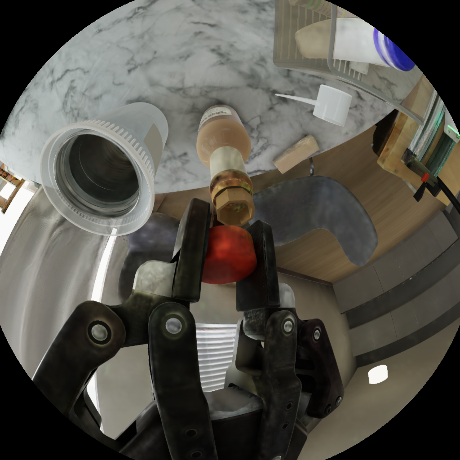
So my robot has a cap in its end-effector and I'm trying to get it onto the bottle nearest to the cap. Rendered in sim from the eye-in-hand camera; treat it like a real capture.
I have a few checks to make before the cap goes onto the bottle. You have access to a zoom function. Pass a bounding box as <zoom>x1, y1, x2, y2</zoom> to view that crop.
<zoom>140, 140, 300, 300</zoom>
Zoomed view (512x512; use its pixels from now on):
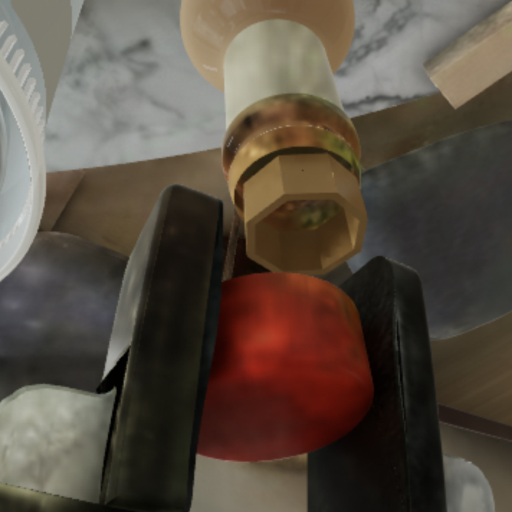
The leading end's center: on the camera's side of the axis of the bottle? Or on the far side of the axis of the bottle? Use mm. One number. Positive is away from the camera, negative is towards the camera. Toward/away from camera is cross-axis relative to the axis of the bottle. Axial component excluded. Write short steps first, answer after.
Leading end at (263,336), bottle at (306,237)
Gap along the axis ≈ 21.4 mm
Pushed straight on, it lands at (253,222)
Its miss has a component of 22.1 px towards the camera
Scale that way ≈ 4.27 px/mm
Offset = 22.1 / 4.27 = 5.2 mm
Answer: -5.2
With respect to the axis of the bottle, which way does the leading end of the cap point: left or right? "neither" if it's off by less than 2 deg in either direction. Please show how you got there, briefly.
Leading end at (263,336)
10 mm back along its center line: (272,398)
If it were straight, that would be at (269,403)
The difference has a component of 3.9 px right
At about 8.1 px/mm, that's 3.9 / 8.1 = 0.5 mm
Its rear end leans asin(0.5 / 10) = 3° that way, so its leading end points left
Answer: left
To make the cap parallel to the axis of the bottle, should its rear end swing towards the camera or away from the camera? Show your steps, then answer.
If it were straight, the cap would be seen about 57° from end-on
It's seen about 50° from end-on
Its rear end leans 57 - 50 = 7° towards the camera, so its leading end points away from the camera
Answer: away
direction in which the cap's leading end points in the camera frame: [-0.14, -0.70, 0.70]
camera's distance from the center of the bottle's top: 9.1 cm
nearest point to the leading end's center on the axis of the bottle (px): (325,348)
